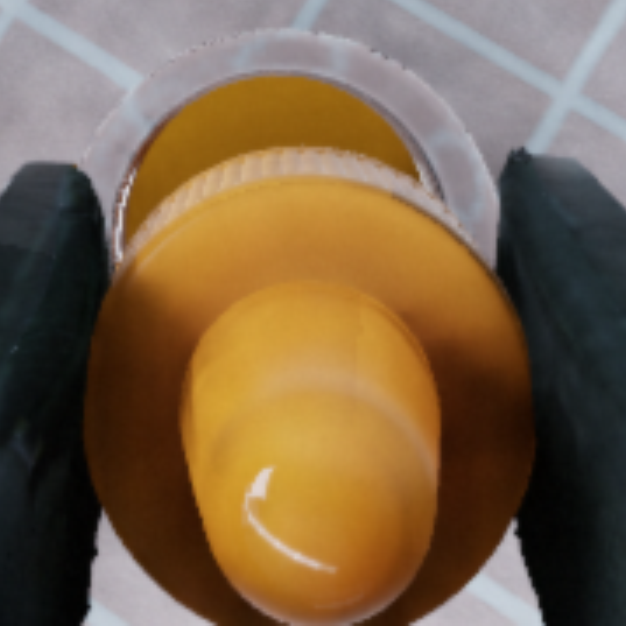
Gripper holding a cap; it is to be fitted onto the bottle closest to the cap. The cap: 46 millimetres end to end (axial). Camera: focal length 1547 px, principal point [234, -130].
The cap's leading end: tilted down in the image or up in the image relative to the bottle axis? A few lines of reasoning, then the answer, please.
Leading end at [303, 355]
30 mm back along its center line: [310, 451]
If it were straight, that would be at [306, 371]
The difference has a component of 79.6 px down in the image
At about 18.22 px/mm, that's 79.6 / 18.22 = 4.4 mm
Its top leans asin(4.4 / 30) = 8° that way, so its leading end points up in the image
Final answer: Up
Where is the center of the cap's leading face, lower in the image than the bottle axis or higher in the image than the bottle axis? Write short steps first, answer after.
Leading end at [303, 355], bottle at [277, 228]
Gap along the axis ≈ 7.2 mm
Pushed straight on, it lands at [302, 352]
Its miss has a component of 124.0 px down in the image
Scale that way ≈ 12.58 px/mm
Offset = 124.0 / 12.58 = 9.9 mm
Final answer: Lower
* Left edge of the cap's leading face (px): [97, 355]
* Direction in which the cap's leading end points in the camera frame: [0.03, 0.13, 0.99]
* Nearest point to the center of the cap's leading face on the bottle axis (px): [276, 223]
